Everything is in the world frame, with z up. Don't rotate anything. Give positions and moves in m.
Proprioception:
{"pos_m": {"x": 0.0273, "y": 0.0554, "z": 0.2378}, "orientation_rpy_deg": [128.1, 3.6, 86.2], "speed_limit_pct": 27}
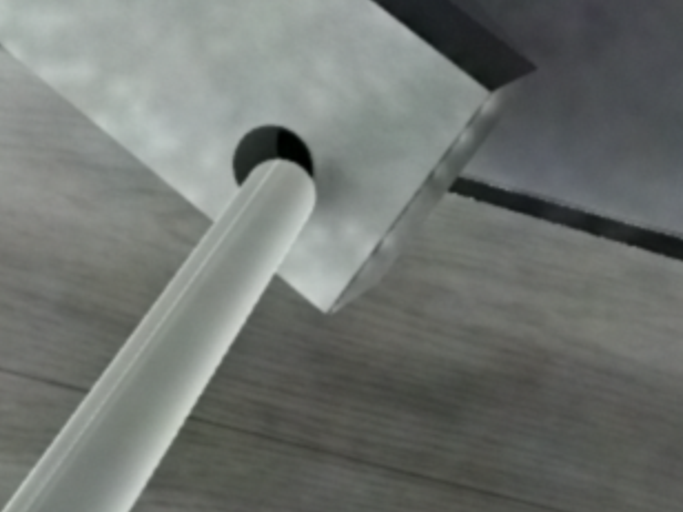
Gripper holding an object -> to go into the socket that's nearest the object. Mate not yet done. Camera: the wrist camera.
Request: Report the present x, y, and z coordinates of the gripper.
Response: {"x": 0.0273, "y": 0.0554, "z": 0.2378}
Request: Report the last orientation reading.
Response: [128.1, 3.6, 86.2]
